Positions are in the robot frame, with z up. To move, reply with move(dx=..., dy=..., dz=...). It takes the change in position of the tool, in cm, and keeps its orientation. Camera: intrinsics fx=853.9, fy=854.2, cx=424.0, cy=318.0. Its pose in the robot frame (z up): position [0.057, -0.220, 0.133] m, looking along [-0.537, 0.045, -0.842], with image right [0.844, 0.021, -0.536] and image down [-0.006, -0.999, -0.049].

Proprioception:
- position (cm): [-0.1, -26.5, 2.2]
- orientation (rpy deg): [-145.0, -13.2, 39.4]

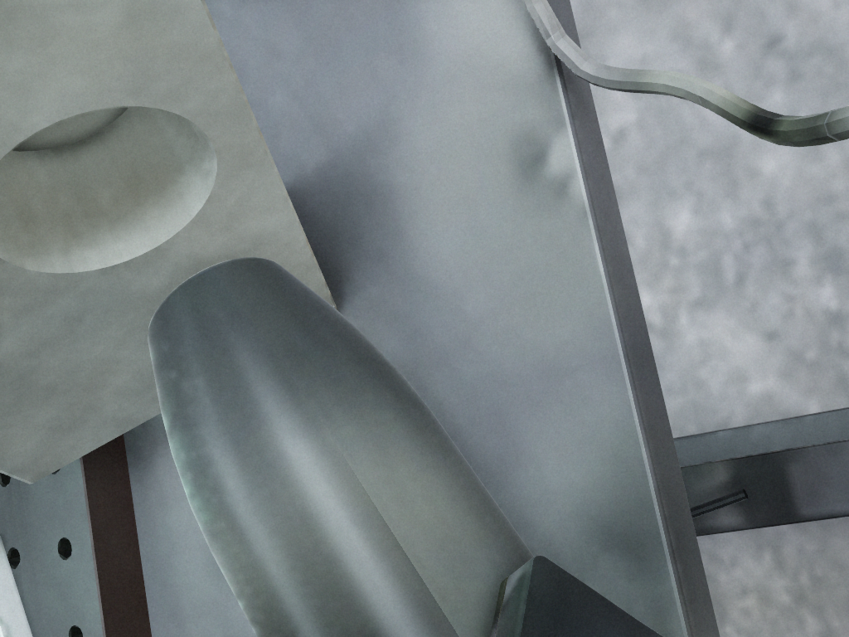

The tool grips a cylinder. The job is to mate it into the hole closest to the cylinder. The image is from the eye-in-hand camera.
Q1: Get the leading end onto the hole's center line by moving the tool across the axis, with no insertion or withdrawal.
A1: move(dx=0.1, dy=0.1, dz=1.4)

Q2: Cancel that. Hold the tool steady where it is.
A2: move(dx=0.0, dy=0.0, dz=0.0)
